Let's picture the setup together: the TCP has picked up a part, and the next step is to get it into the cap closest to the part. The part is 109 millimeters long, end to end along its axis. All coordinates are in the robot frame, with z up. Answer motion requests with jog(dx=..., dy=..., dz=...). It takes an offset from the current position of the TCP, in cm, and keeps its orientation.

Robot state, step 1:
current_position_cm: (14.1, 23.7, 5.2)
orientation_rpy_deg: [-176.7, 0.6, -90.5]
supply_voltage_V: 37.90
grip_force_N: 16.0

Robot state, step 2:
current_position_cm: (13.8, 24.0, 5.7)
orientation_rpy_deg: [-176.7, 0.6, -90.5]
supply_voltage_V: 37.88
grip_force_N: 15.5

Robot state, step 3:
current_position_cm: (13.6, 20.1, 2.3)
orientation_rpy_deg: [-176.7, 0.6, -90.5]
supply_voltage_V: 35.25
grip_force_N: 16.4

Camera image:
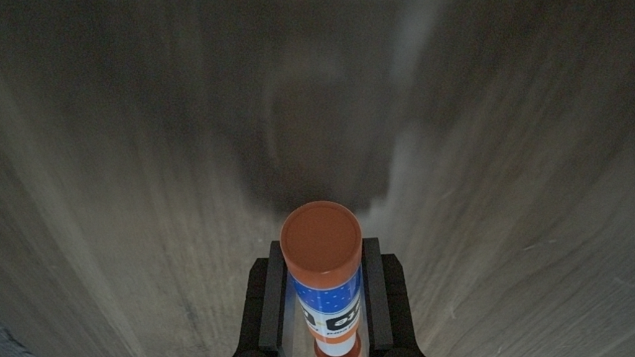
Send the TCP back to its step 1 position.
jog(dx=0.5, dy=3.6, dz=2.9)

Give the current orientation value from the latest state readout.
[-176.7, 0.6, -90.5]
